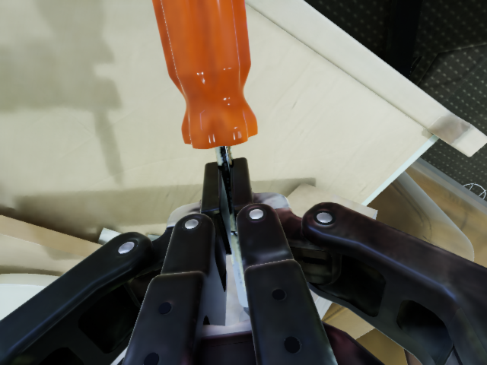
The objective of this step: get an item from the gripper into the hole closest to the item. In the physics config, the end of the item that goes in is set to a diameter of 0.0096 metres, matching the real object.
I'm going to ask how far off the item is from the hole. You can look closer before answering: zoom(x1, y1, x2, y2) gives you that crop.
zoom(190, 265, 290, 365)
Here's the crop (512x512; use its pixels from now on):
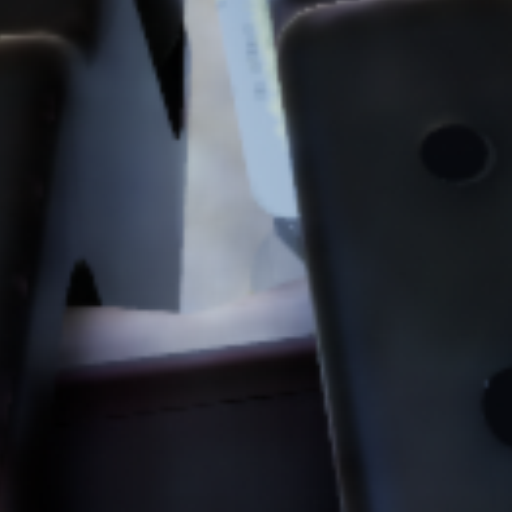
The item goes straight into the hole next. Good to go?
Not yet. Swing the item's back end 10° closer to the camera, pivoting on its leading end. Then guide it straight in.
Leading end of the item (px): x=308, y=262
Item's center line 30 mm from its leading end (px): x=275, y=60
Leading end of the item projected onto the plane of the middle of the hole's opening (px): x=312, y=281
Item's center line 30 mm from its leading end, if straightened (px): x=281, y=105
